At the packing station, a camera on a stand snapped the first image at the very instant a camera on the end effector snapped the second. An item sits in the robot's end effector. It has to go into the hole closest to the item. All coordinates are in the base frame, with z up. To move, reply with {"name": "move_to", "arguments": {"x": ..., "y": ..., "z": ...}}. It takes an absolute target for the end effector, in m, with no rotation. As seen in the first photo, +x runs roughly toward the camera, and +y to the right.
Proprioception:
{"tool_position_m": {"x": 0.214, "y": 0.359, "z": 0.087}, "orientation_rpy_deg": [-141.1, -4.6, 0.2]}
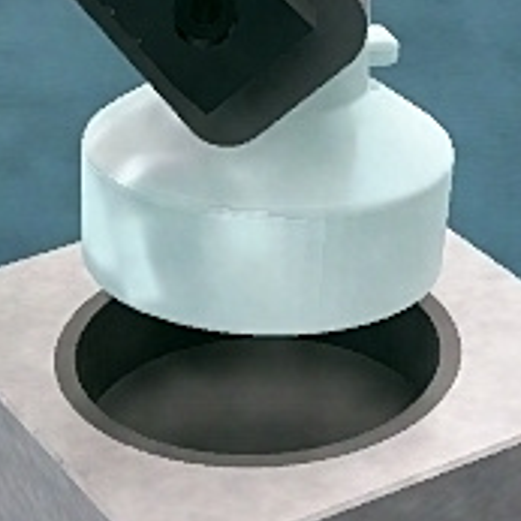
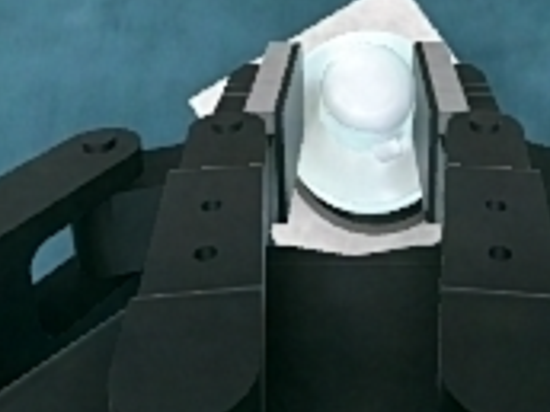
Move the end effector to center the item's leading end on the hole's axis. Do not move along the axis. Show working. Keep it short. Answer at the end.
Now at {"x": 0.214, "y": 0.359, "z": 0.087}
Move by {"x": 0.002, "y": -0.001, "z": 0.000}
x: 0.214 + 0.002 = 0.216
y: 0.359 - 0.001 = 0.358
z: 0.087 + 0.000 = 0.087
Final answer: {"name": "move_to", "arguments": {"x": 0.216, "y": 0.358, "z": 0.087}}
